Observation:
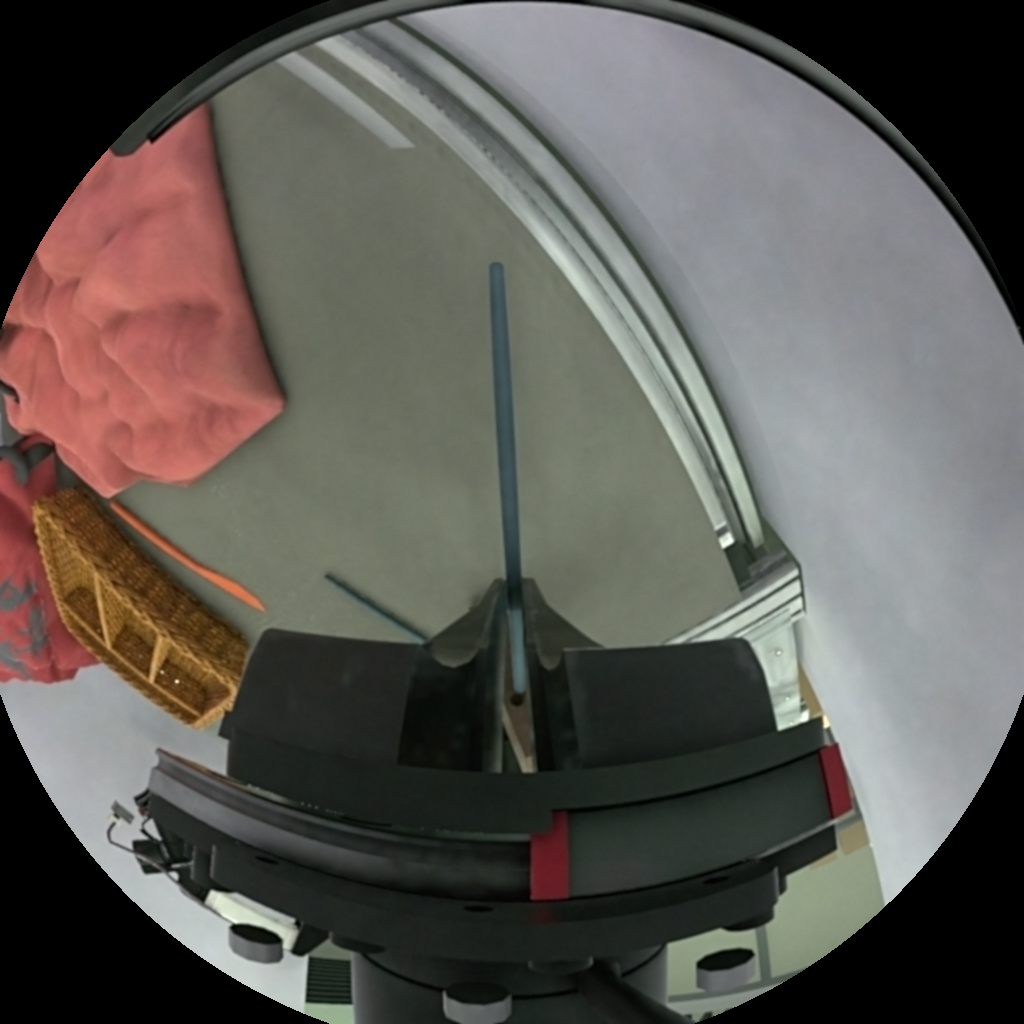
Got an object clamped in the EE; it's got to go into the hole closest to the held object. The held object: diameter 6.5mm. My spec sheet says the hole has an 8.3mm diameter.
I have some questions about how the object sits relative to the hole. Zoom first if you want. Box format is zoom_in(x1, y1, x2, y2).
zoom_in(470, 640, 570, 740)
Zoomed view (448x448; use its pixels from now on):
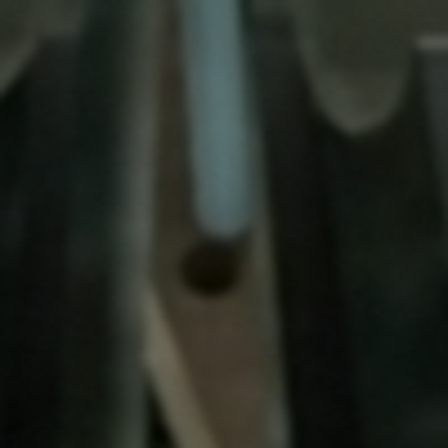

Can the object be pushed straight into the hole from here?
Not yet. Move the object 2 mm left and 6 mm toward the camera. Then guide it straight in.
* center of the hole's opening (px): (211, 269)
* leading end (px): (225, 215)
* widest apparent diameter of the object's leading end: 53 px
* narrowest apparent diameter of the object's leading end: 45 px
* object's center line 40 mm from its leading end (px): (215, 42)
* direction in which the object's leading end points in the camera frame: [0.04, 0.82, 0.58]
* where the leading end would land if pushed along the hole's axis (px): (226, 226)
